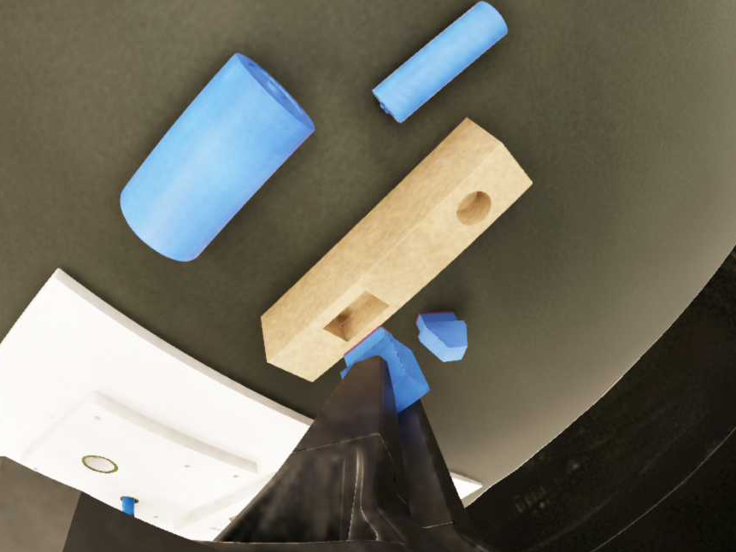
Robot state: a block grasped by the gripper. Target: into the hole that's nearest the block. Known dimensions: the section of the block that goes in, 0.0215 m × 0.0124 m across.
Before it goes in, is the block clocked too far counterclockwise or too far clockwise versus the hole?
clockwise
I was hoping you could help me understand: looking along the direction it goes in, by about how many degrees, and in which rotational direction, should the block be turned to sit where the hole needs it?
3° counterclockwise
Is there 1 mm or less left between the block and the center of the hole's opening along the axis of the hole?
no
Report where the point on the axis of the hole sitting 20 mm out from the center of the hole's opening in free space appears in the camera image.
[371, 356]
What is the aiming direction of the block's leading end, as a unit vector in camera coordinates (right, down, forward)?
[-0.28, -0.36, 0.89]
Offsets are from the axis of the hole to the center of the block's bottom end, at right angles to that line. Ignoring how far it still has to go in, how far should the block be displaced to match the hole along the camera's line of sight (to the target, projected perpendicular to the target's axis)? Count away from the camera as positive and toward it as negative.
+2.0 mm
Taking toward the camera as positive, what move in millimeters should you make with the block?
-2.0 mm
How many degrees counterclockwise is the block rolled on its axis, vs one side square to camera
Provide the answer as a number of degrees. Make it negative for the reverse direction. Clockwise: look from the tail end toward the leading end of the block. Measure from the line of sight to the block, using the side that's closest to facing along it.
+26
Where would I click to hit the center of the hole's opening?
[356, 317]
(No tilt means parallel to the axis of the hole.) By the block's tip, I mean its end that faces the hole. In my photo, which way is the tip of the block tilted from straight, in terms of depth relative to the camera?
Away from the camera
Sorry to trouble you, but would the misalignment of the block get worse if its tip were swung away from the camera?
Yes
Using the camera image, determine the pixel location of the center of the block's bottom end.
[369, 345]
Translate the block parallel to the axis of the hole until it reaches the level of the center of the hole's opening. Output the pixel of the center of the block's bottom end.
[356, 313]
